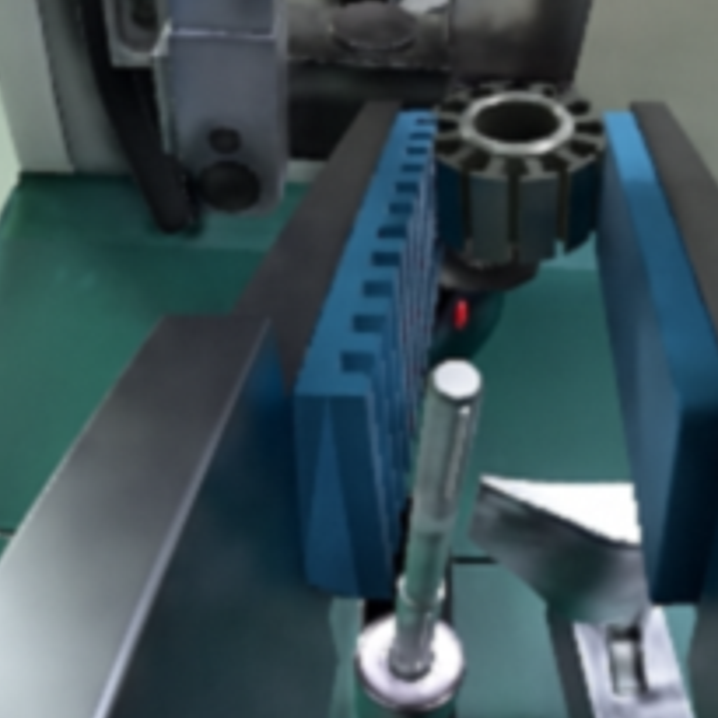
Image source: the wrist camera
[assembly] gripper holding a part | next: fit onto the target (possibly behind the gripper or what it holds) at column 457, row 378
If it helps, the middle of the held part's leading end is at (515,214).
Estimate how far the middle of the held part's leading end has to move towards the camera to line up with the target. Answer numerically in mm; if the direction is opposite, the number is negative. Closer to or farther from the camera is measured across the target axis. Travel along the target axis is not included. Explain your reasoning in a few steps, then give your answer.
Lower end at (515,214), target at (457,378)
Gap along the axis ≈ 31.7 mm
Pushed straight on, it lands at (477,394)
Its miss has a component of 11.8 px nearer to the camera
Scale that way ≈ 6.26 px/mm
Offset = 11.8 / 6.26 = 1.9 mm
Answer: -1.9
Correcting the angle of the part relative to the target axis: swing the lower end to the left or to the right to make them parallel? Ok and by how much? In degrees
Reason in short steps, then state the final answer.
Lower end at (515,214)
10 mm back along its center line: (516,131)
If it were straight, that would be at (531,137)
The difference has a component of 16.6 px to the left
At about 10.64 px/mm, that's 16.6 / 10.64 = 1.6 mm
Its top leans asin(1.6 / 10) = 9° that way, so its lower end points to the right
Answer: 9° left
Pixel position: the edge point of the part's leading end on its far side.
(524,165)
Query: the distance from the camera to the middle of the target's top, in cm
11.4 cm
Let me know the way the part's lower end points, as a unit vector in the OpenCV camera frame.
[0.00, 0.73, 0.68]
